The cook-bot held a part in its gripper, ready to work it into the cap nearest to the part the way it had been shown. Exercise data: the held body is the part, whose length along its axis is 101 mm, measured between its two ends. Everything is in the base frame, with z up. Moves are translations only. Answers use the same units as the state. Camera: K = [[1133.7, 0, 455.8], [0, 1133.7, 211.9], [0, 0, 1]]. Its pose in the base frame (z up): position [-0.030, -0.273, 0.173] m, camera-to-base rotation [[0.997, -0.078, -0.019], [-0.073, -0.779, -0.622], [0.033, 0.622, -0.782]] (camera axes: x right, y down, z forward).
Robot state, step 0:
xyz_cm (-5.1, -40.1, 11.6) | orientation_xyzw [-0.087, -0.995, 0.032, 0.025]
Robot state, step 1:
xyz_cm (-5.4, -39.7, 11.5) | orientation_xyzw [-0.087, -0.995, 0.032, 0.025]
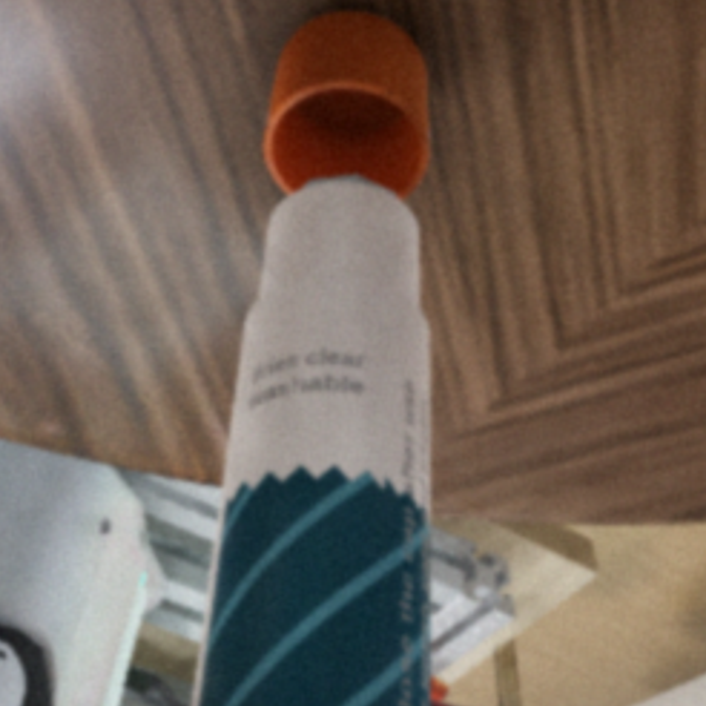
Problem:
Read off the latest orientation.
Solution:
[-0.087, -0.995, 0.032, 0.025]
